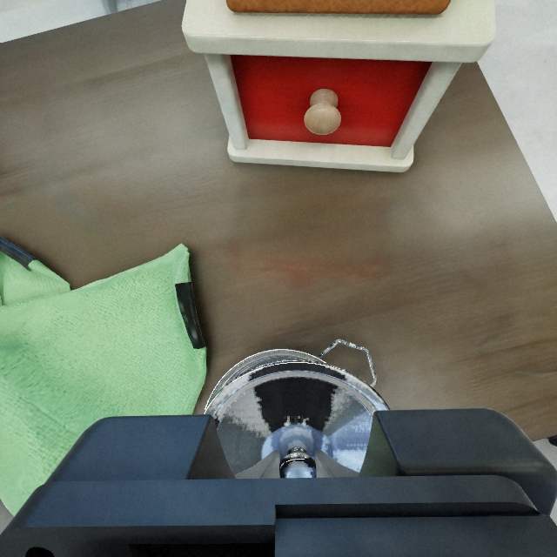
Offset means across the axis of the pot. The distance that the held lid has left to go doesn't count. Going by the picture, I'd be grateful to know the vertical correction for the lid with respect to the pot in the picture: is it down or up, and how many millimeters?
Down, 1.5 mm
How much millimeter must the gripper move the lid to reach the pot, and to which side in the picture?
8.4 mm to the left
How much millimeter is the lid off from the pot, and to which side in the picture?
8.4 mm to the right
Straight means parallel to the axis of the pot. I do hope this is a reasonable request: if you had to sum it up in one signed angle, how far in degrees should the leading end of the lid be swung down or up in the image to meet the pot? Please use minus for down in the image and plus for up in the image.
-24°
